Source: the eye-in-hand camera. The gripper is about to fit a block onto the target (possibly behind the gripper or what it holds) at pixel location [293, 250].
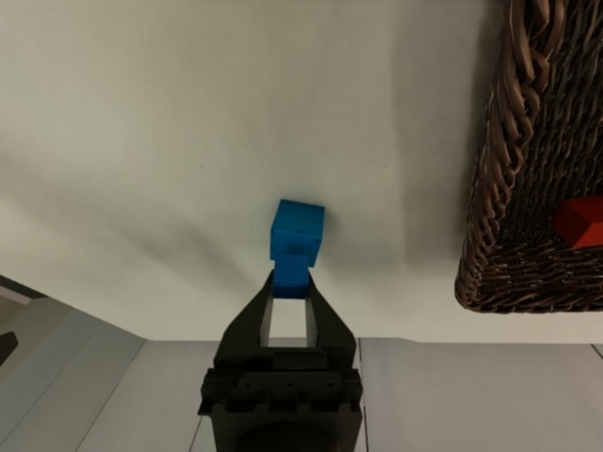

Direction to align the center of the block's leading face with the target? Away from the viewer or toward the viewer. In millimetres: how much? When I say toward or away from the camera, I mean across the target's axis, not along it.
2.0 mm away
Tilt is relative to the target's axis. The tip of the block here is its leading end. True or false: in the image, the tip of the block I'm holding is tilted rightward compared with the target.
False
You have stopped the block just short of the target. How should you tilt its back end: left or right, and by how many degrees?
Left, 8°
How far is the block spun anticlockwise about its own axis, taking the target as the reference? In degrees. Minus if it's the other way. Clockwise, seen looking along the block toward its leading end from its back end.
2
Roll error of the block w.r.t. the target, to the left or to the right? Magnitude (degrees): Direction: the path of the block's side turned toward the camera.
2 degrees left
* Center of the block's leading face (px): (290, 263)
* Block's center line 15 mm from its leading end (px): (290, 277)
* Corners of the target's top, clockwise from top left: (270, 229), (322, 238), (313, 268), (269, 260)
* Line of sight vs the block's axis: 54 degrees
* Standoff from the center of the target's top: 18.1 mm
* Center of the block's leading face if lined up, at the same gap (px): (290, 264)
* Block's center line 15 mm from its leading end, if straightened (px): (288, 277)
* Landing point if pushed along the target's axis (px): (293, 249)
